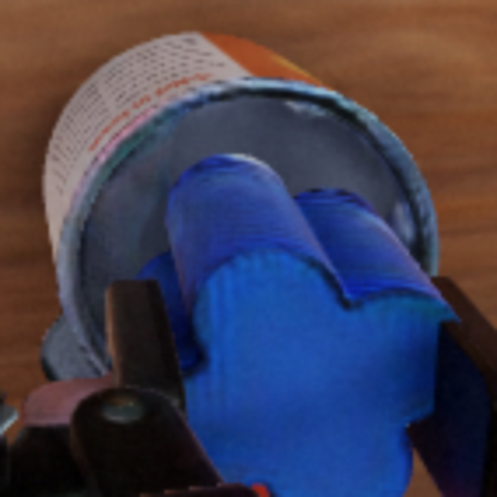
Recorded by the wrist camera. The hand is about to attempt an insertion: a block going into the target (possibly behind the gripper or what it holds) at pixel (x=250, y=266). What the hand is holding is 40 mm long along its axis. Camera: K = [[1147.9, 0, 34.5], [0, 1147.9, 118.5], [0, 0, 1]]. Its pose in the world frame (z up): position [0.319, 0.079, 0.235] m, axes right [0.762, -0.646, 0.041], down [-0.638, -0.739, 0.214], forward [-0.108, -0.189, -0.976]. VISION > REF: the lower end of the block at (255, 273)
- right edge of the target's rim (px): (420, 264)
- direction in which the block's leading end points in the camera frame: [0.02, -0.27, 0.96]
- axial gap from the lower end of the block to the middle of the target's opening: 4.1 mm
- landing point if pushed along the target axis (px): (249, 264)
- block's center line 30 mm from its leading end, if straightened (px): (304, 348)
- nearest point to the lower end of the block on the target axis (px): (255, 275)
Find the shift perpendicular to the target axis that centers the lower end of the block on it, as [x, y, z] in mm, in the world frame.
[-0.2, -0.3, 0.0]
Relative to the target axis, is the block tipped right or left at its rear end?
left
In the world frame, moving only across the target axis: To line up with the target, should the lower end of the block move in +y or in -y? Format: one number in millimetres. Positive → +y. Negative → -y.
-0.3
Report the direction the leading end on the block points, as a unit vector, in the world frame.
[0.08, 0.00, -1.00]
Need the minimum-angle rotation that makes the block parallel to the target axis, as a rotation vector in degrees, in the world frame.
[0, 5, 0]
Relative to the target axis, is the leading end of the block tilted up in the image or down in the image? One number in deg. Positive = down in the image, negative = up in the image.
-3.3
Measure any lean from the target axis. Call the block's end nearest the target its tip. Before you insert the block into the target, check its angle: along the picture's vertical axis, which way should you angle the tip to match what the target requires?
Down
